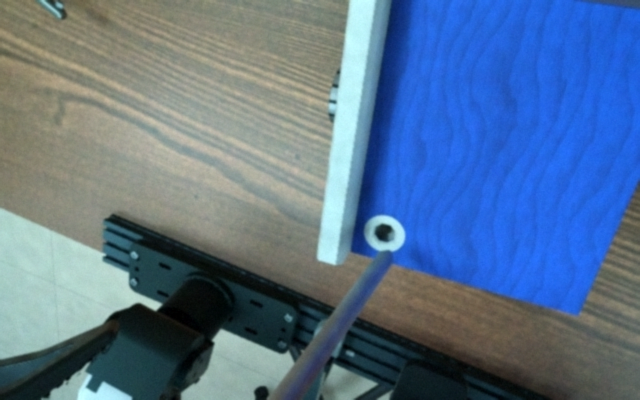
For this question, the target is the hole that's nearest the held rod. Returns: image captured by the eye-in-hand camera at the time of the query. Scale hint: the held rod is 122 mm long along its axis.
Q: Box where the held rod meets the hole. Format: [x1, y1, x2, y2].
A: [360, 190, 460, 290]
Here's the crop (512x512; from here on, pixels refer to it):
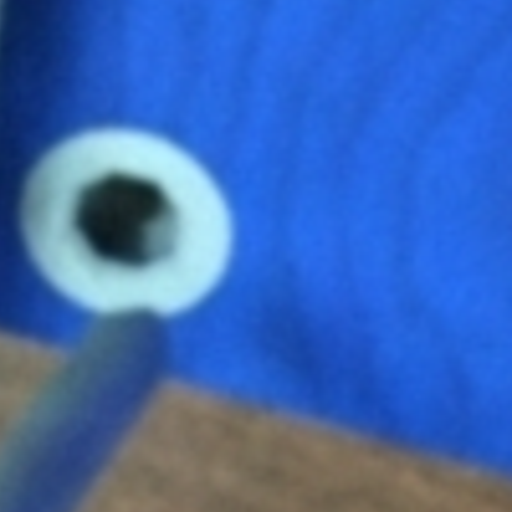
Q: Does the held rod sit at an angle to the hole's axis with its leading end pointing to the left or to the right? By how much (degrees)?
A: 7° right
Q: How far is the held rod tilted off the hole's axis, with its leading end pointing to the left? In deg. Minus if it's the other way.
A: -7
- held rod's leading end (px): [148, 323]
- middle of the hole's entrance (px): [124, 225]
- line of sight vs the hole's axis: 31°
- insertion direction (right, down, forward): [0.32, -0.41, 0.85]
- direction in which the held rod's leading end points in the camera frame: [0.42, -0.33, 0.85]
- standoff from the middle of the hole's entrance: 0.0118 m
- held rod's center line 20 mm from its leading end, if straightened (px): [93, 458]
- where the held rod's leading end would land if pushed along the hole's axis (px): [177, 254]
